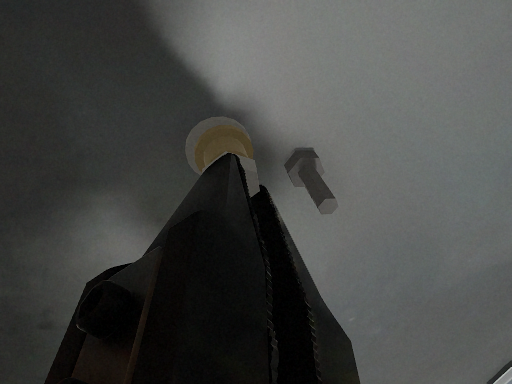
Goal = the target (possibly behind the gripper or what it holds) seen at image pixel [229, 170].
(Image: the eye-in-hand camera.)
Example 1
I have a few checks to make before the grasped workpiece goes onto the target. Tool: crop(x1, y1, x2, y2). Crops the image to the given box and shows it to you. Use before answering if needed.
crop(180, 120, 280, 220)
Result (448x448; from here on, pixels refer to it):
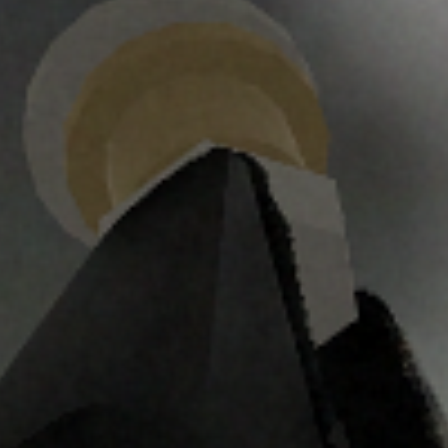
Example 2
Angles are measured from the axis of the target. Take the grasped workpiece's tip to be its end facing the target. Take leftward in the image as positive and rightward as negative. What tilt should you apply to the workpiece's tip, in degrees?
8°
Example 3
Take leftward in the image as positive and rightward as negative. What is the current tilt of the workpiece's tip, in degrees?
-8°
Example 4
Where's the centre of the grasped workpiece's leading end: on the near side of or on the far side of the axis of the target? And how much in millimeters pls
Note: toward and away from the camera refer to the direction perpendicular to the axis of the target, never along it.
far side, 0.4 mm
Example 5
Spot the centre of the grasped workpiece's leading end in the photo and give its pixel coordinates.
(230, 256)
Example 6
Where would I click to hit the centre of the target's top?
(221, 226)
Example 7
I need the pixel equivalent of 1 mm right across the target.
20.4
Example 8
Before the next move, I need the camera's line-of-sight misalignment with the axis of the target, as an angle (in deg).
32°
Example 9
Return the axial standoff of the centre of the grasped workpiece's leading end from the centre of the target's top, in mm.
2.1 mm
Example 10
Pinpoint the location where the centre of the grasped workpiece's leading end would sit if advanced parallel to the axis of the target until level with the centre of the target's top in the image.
(223, 233)
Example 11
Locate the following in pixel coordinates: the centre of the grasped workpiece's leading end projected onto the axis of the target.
(229, 248)
